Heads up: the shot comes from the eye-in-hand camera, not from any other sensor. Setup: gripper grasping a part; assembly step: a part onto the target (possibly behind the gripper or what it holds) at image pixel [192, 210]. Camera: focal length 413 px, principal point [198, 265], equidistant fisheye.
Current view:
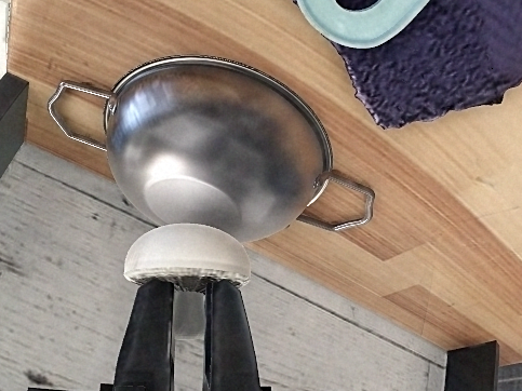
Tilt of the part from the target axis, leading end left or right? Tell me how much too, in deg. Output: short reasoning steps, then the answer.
Leading end at [190, 229]
30 mm back along its center line: [185, 311]
If it were straight, that would be at [165, 303]
The difference has a component of 22.6 px right
At about 2.9 px/mm, that's 22.6 / 2.9 = 7.8 mm
Its rear end leans asin(7.8 / 30) = 15° that way, so its leading end points left
Answer: 15° left

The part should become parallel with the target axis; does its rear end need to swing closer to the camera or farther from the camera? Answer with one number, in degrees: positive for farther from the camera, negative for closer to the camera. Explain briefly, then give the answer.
If it were straight, the part would be seen about 61° from end-on
It's seen about 74° from end-on
Its rear end leans 74 - 61 = 13° farther from the camera, so its leading end points closer to the camera
Answer: -13

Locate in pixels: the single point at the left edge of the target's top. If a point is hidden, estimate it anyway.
[137, 191]

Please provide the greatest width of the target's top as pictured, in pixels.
116

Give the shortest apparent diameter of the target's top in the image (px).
61

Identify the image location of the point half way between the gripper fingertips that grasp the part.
[187, 293]

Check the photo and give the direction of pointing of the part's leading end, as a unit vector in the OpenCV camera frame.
[0.05, -0.98, 0.19]

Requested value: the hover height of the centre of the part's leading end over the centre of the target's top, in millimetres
8.2

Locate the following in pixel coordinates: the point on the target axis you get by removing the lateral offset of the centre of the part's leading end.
[185, 228]

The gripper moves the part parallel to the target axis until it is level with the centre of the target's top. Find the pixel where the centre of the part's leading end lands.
[197, 211]
